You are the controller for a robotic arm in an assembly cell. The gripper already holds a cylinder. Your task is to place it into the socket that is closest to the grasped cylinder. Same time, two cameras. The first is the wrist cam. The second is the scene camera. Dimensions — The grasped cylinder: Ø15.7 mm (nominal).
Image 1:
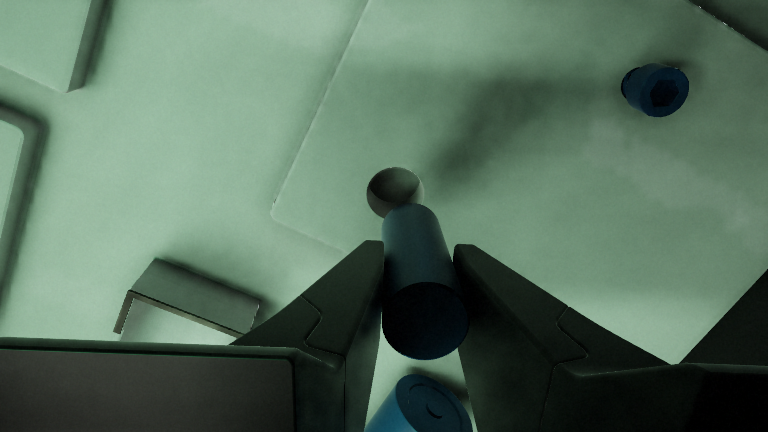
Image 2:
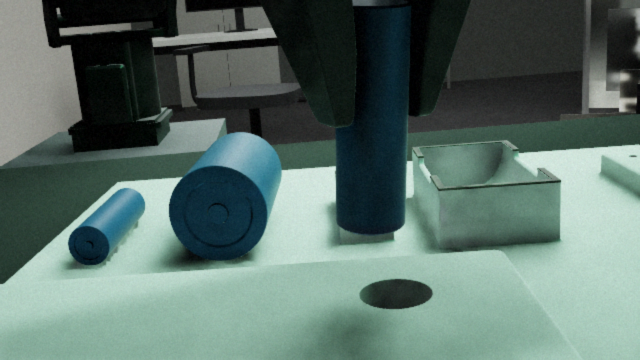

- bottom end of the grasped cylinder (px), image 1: (410, 230)
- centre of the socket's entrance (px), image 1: (395, 194)
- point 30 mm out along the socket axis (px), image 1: (399, 240)
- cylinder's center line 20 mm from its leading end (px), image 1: (415, 259)
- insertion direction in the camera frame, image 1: [-0.01, -0.41, 0.91]
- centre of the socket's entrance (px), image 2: (395, 293)
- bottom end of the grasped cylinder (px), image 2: (370, 222)
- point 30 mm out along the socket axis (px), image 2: (389, 167)
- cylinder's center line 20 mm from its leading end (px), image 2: (371, 138)
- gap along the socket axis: 17.1 mm
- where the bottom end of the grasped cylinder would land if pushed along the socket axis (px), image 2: (374, 291)
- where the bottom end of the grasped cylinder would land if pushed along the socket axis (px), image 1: (407, 205)
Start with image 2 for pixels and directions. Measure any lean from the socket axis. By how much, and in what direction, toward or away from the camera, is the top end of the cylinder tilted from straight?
5° toward the camera
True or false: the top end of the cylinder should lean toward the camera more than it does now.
False
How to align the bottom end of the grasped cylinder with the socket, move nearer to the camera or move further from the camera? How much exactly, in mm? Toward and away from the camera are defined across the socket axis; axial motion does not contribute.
1.2 mm nearer
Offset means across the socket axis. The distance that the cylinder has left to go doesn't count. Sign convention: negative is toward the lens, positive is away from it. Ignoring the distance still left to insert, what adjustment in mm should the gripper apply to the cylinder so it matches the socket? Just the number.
-1.2
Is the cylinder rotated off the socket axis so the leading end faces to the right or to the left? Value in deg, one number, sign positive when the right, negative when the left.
-4
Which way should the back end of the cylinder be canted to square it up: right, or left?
It should be canted left.
